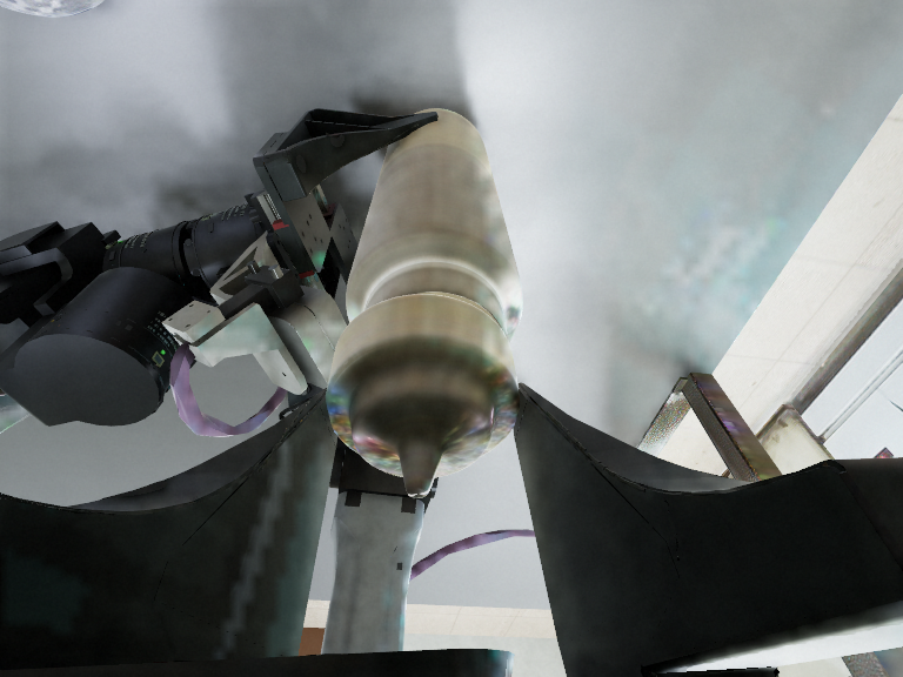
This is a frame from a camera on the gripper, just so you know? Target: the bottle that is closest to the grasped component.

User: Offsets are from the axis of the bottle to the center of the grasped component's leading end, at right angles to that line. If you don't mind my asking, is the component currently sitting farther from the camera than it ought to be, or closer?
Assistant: closer
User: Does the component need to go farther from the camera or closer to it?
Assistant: Farther from the camera, by 2.6 mm.
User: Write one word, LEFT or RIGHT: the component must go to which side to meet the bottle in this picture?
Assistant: RIGHT
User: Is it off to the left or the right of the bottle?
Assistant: left
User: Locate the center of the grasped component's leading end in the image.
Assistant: (424, 366)
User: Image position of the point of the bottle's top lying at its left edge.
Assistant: (359, 350)
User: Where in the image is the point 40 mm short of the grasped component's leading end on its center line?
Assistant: (423, 468)
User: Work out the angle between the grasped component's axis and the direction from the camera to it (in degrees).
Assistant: 42 deg
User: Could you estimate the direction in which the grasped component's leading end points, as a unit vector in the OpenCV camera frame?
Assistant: [-0.04, -0.63, 0.78]
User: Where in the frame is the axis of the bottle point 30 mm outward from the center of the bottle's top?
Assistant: (433, 415)
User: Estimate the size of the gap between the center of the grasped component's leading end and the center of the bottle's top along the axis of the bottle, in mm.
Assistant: 10.8 mm
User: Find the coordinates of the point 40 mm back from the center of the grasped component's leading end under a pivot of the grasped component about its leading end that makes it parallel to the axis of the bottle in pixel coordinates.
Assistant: (420, 467)
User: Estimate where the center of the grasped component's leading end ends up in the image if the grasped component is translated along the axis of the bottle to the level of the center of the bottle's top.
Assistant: (425, 346)
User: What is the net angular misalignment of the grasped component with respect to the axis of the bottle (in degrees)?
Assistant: 1 deg
